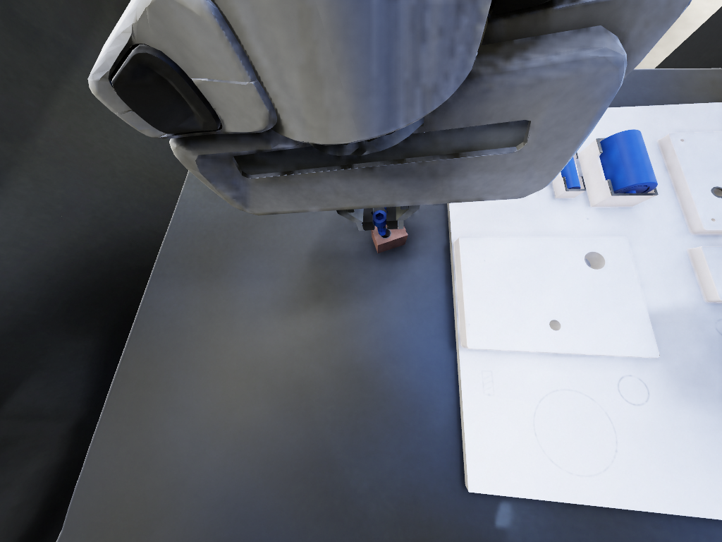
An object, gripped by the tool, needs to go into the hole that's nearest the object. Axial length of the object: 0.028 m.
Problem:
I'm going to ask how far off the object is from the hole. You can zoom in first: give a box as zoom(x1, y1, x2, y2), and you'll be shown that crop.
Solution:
zoom(330, 170, 430, 270)
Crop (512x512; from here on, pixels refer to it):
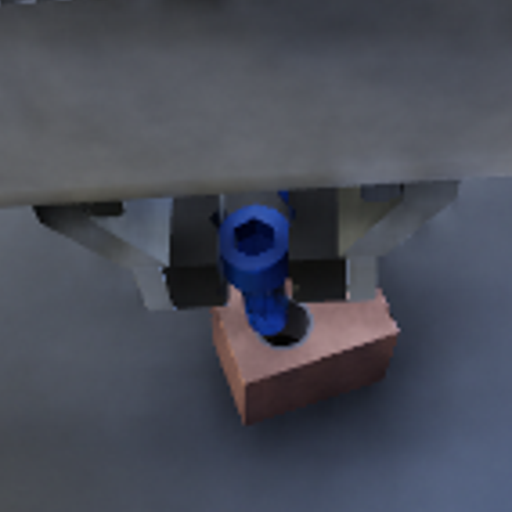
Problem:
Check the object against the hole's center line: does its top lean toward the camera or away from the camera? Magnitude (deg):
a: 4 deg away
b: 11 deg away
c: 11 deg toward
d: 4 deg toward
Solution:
a
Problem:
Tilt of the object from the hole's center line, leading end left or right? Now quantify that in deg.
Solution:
right, 5 deg
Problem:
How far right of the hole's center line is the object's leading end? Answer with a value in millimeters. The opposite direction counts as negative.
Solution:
-2.9
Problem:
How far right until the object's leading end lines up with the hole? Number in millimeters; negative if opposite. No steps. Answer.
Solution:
2.9
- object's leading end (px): (268, 317)
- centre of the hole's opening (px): (283, 323)
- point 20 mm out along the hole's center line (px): (286, 276)
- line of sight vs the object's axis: 29 deg
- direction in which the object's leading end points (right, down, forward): [0.17, 0.31, 0.93]
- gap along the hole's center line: 2.3 mm
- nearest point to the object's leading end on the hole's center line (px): (283, 318)
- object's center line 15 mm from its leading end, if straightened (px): (269, 282)
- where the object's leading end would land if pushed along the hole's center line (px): (268, 322)
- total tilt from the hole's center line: 7 deg
